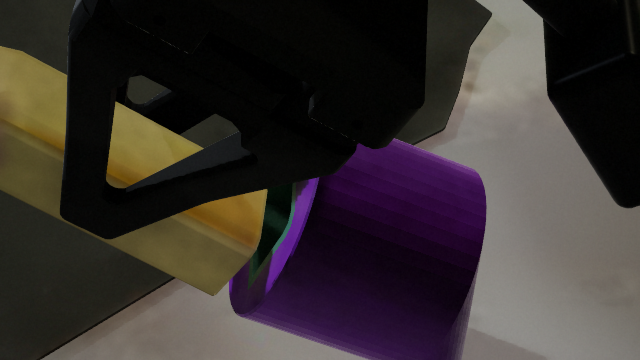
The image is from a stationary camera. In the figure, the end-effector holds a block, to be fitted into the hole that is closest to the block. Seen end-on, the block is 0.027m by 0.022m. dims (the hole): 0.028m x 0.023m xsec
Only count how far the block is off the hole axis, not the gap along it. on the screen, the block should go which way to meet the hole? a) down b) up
b
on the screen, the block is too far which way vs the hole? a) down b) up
a
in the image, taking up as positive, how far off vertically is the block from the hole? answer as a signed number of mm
-8.9 mm
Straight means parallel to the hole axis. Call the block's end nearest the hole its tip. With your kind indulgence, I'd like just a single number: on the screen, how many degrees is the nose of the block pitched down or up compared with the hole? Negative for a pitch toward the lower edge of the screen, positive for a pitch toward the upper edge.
-8°
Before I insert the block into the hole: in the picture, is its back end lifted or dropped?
Lifted
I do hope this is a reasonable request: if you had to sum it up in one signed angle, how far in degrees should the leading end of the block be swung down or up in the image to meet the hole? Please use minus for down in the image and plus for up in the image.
+8°
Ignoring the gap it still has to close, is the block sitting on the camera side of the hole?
No
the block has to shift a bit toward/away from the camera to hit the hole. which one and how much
toward, 3.2 mm
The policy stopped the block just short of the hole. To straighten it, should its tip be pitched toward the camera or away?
Its tip should be pitched toward the camera.
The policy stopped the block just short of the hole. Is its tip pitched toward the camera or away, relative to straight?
Its tip is pitched away from the camera.
